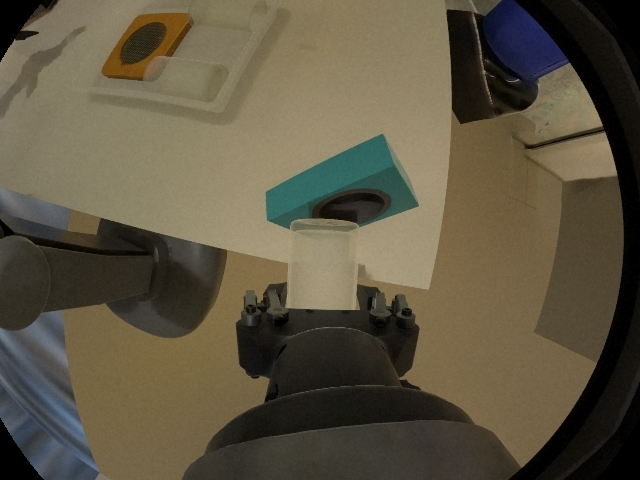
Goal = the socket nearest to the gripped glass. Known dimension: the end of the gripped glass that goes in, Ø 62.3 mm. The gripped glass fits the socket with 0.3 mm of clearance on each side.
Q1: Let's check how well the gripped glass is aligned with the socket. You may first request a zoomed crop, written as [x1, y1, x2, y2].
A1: [200, 130, 450, 380]
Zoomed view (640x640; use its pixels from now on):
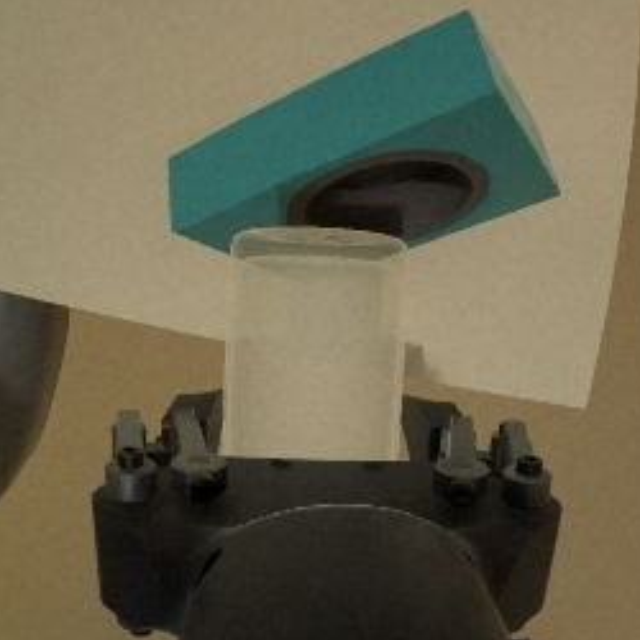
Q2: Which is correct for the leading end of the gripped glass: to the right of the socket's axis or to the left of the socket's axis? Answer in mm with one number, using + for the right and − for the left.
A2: -26
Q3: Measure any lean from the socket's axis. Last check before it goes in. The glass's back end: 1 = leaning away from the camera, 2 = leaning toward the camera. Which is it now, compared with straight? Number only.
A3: 1
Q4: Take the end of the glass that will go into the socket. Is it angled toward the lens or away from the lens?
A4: Toward the lens
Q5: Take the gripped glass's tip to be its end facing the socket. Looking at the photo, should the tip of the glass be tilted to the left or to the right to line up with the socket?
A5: To the left.
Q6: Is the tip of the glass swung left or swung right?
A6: It's swung right.
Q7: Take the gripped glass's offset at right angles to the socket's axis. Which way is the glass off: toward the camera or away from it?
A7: Toward the camera, 7 mm.
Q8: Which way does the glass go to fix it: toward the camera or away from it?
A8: Away from the camera, 7 mm.
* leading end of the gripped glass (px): (320, 236)
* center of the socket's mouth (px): (389, 205)
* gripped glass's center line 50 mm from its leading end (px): (313, 378)
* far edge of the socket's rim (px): (391, 238)
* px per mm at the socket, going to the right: 2.7
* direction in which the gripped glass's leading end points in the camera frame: [0.05, -1.00, 0.04]
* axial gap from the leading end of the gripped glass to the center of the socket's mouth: 10 mm
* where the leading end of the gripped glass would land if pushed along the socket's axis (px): (316, 210)
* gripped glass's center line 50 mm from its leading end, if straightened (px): (342, 375)
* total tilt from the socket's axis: 21 degrees
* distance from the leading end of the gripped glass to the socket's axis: 27 mm
